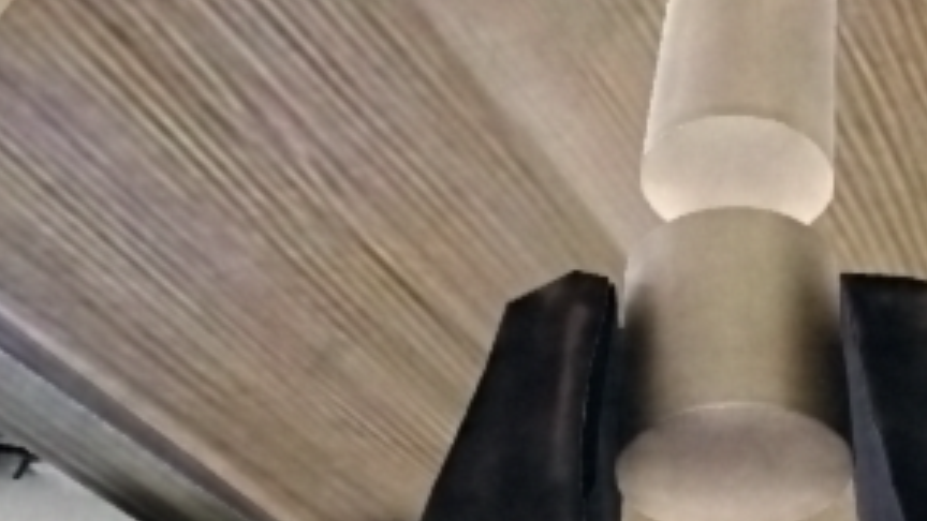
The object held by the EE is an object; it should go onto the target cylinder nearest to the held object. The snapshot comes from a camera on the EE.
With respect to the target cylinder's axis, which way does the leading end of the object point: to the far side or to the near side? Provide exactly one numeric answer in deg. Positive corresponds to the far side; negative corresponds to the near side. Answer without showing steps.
+1
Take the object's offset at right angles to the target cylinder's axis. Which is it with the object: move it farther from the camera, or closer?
Move it farther from the camera, 1.8 mm.
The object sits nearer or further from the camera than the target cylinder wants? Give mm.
Nearer, 1.8 mm.
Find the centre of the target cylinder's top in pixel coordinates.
(737, 182)
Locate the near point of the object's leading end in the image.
(737, 205)
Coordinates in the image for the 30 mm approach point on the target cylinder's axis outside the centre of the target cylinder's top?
(723, 358)
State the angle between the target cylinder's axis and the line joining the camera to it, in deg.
50°
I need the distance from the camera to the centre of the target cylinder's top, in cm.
18.8 cm
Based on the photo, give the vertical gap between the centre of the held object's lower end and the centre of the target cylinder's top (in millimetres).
18.3 mm
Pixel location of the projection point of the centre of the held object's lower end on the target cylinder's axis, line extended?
(729, 284)
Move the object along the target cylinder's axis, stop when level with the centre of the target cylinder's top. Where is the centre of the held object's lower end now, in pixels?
(740, 174)
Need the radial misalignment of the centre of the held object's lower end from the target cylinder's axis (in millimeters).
1.8 mm
